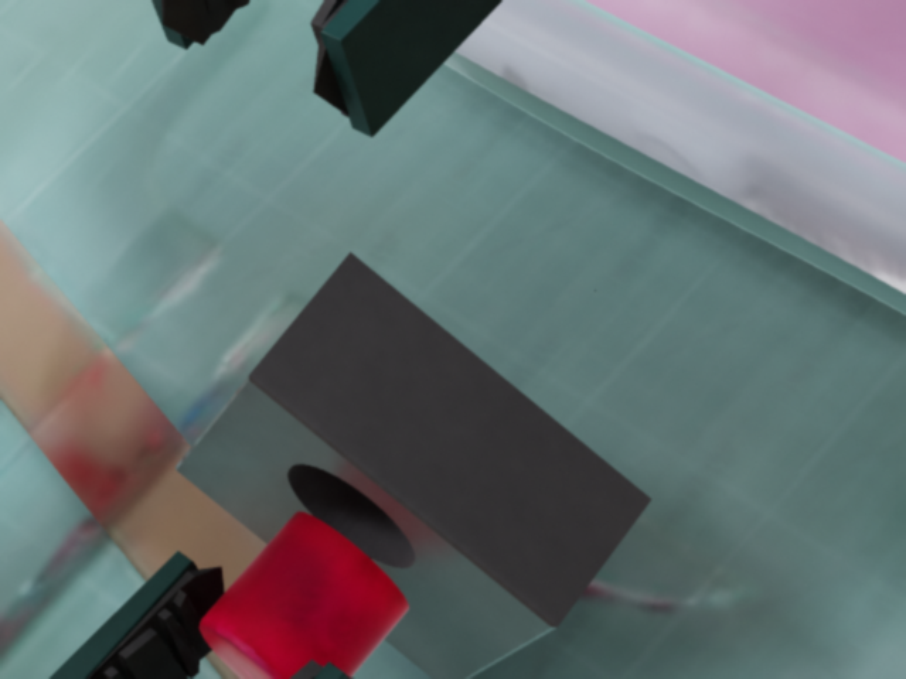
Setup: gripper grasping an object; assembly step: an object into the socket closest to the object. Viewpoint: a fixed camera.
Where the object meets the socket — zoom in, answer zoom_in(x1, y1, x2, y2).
zoom_in(150, 339, 490, 679)
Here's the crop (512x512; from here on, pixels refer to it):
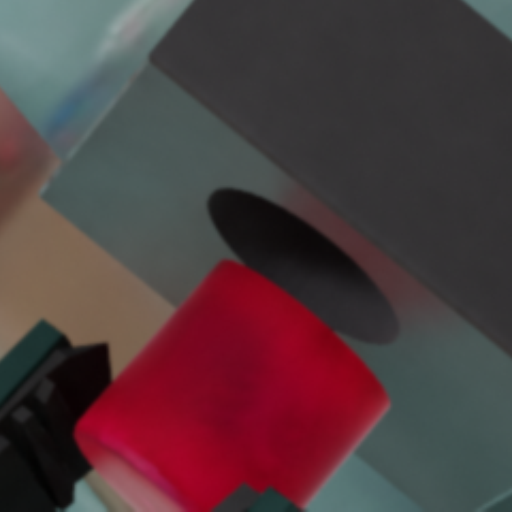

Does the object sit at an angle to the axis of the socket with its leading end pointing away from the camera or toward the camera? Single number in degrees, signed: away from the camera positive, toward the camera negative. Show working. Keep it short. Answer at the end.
If it were straight, the object would be seen about 73° from end-on
It's seen about 79° from end-on
Its back end leans 79 - 73 = 6° away from the camera, so its leading end points toward the camera
Final answer: -6

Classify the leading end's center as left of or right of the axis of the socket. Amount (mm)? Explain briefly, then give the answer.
Leading end at x=304, y=334, socket at x=302, y=266
Gap along the axis ≈ 8.1 mm
Pushed straight in, it lands at x=341, y=286
Its miss has a component of 43.0 px right
Scale that way ≈ 7.84 px/mm
Offset = 43.0 / 7.84 = 5.5 mm
Final answer: right, 5.5 mm

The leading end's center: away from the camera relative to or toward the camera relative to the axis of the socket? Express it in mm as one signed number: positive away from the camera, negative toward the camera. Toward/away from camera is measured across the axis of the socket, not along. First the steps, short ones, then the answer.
Leading end at x=304, y=334, socket at x=302, y=266
Gap along the axis ≈ 8.1 mm
Pushed straight in, it lands at x=341, y=286
Its miss has a component of 9.3 px toward the camera
Scale that way ≈ 2.45 px/mm
Offset = 9.3 / 2.45 = 3.8 mm
Final answer: -3.8

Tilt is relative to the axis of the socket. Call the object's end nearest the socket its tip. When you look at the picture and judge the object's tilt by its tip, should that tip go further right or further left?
The tip should go further left.

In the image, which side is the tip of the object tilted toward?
Right
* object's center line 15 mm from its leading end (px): x=226, y=422
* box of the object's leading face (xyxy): [219, 258, 390, 409]
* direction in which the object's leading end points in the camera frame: [0.64, -0.72, 0.27]
